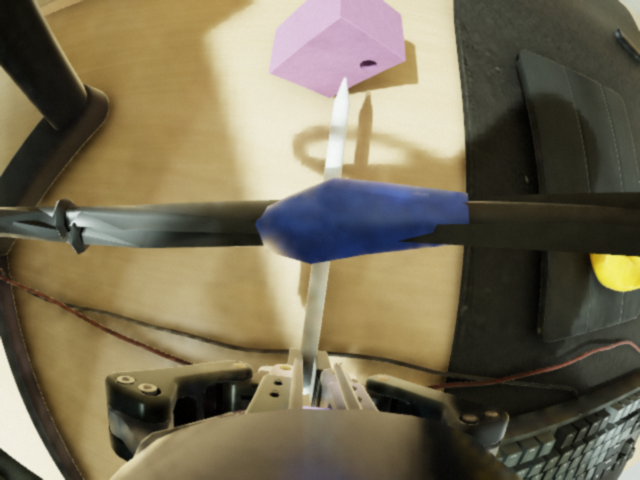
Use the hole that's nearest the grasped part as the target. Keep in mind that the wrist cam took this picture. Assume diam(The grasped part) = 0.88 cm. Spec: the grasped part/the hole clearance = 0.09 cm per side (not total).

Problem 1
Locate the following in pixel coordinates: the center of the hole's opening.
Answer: (368,65)
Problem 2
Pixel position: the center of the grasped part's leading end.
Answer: (345,77)
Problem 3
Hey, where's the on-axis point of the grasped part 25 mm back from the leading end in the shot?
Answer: (340,115)
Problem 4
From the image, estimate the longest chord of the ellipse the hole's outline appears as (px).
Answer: 18
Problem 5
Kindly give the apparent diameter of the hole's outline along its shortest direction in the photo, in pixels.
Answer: 10
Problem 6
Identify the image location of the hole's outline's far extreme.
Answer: (368,70)
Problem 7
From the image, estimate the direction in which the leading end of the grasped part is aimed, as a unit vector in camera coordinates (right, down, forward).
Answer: [0.13, -0.99, 0.03]
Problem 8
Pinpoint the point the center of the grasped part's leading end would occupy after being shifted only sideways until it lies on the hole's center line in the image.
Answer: (369,79)
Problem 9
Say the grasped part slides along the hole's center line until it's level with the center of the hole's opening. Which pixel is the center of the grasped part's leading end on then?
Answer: (345,64)
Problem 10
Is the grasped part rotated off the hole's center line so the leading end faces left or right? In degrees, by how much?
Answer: 4° right
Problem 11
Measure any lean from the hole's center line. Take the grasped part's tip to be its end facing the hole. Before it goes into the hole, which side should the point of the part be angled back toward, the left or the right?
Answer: It should be angled back toward the left.
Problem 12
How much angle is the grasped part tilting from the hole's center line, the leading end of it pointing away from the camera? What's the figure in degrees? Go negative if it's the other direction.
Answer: -1
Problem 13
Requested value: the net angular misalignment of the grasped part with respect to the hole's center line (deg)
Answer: 5
